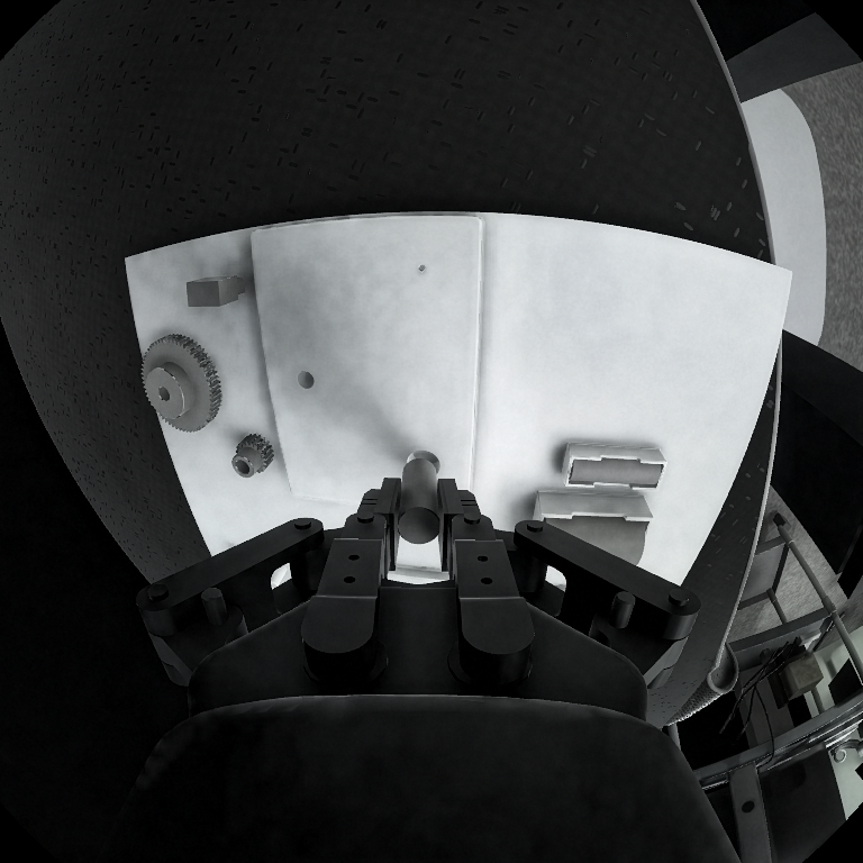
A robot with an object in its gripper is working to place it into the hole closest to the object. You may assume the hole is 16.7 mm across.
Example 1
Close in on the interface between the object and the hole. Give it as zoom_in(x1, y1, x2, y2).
zoom_in(310, 410, 480, 580)
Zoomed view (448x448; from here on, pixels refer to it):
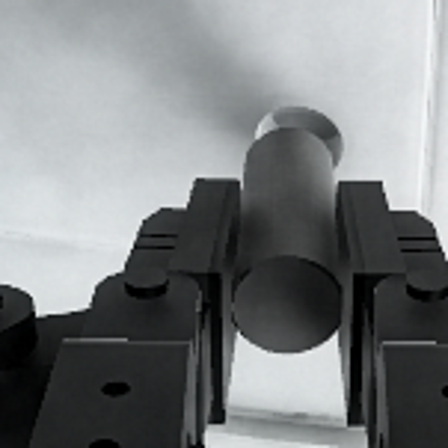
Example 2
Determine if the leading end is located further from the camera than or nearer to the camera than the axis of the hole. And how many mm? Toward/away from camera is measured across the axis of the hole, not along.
nearer, 2.7 mm
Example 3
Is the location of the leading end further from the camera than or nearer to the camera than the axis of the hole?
nearer
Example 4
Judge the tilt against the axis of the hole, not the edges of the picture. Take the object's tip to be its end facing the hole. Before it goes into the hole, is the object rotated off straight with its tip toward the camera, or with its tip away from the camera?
It's rotated with its tip away from the camera.
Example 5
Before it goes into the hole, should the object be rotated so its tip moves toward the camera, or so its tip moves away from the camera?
It should be rotated so its tip moves toward the camera.
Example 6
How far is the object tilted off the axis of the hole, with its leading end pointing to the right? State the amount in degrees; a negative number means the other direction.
-6
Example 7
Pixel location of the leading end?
(288, 167)
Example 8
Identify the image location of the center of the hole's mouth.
(299, 144)
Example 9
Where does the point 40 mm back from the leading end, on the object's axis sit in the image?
(287, 275)
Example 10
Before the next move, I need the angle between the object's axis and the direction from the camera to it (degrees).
23°
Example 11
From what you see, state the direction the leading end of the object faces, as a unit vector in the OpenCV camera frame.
[-0.02, -0.30, 0.95]
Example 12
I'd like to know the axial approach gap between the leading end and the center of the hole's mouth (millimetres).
12.0 mm
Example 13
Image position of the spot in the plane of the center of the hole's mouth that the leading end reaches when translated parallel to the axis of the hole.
(299, 132)
